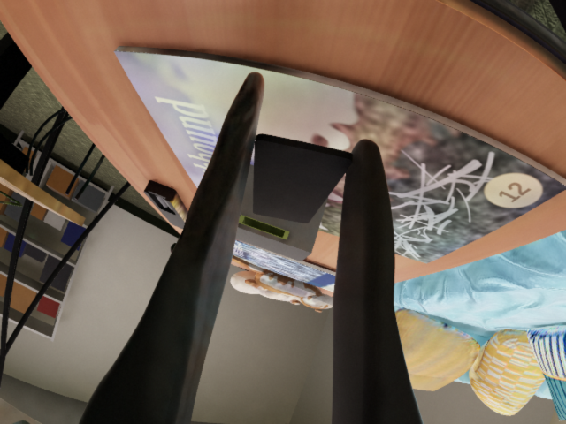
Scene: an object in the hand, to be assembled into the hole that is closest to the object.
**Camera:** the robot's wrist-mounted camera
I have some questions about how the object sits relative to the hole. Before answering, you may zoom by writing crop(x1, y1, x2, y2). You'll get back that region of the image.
crop(160, 100, 400, 340)
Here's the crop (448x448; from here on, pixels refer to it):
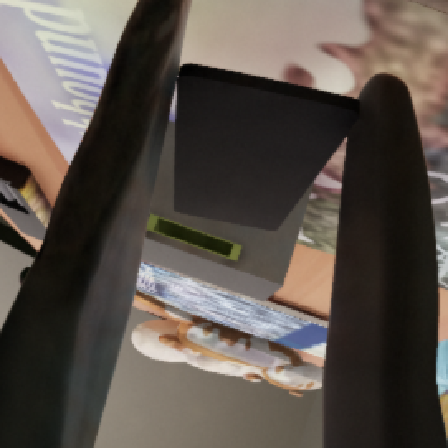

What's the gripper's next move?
Roll the object 9° clockwise, as seen from its back end. Move the object 5.1 mm left and 11.2 mm up in the image. Then slide it straight in.
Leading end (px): (226, 218)
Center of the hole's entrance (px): (193, 237)
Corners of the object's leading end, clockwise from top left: (176, 205), (276, 224), (275, 231), (174, 212)
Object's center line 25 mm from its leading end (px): (237, 186)
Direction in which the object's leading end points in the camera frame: [-0.10, 0.28, 0.95]
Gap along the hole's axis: 61.3 mm
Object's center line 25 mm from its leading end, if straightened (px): (239, 183)
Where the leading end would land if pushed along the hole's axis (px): (207, 268)
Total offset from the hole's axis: 12.3 mm
